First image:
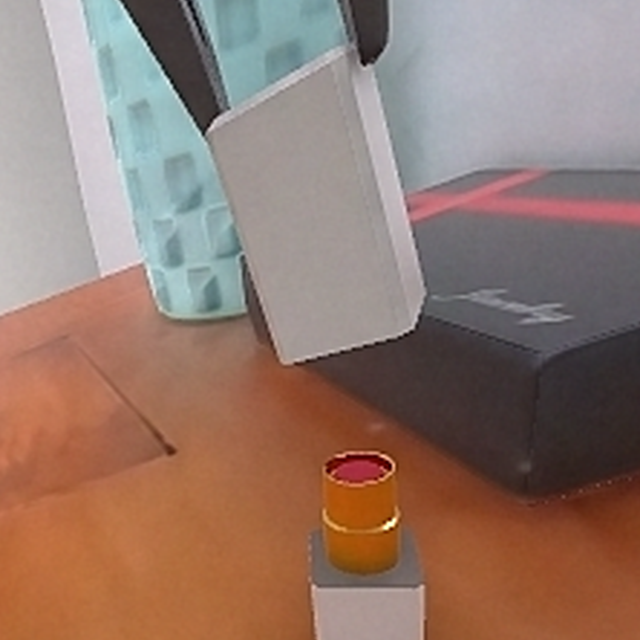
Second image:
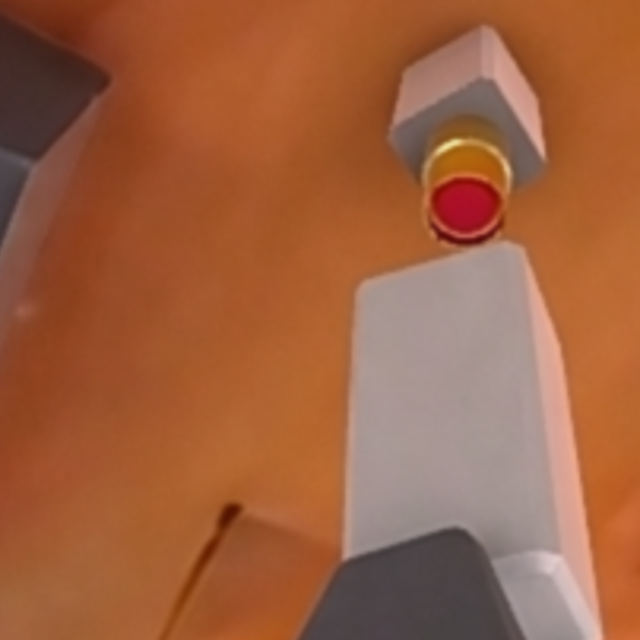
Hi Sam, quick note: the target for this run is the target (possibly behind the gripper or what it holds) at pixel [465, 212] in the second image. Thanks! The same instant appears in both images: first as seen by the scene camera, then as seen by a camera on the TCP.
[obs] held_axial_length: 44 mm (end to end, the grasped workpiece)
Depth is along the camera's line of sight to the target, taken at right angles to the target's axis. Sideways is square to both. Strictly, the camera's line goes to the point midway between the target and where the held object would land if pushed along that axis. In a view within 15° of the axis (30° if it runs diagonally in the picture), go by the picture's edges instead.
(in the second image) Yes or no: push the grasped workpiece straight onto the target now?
No. Swing the grasped workpiece's back end 3° left and 11° toward the camera, pivoting on its leading end. Then guide it straight on.
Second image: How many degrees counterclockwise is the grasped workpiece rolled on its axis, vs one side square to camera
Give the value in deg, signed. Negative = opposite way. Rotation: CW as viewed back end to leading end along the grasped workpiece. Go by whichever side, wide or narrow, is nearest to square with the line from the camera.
+16
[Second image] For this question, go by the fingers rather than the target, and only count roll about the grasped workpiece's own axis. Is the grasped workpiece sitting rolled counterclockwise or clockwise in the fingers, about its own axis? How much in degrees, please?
13° clockwise
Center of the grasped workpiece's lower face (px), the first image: [351, 328]
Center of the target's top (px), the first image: [357, 467]
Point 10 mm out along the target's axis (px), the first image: [356, 426]
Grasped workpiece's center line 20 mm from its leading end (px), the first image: [322, 224]
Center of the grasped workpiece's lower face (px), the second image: [461, 321]
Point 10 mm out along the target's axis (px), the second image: [464, 243]
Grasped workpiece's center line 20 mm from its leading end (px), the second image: [468, 445]
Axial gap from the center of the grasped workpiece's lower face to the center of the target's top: 30.8 mm
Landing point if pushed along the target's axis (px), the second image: [464, 212]
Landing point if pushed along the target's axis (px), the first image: [358, 467]
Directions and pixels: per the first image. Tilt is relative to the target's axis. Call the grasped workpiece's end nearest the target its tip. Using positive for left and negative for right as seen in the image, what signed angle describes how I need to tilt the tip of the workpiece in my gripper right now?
11°
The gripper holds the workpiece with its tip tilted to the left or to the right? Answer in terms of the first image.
The tip is tilted to the right.
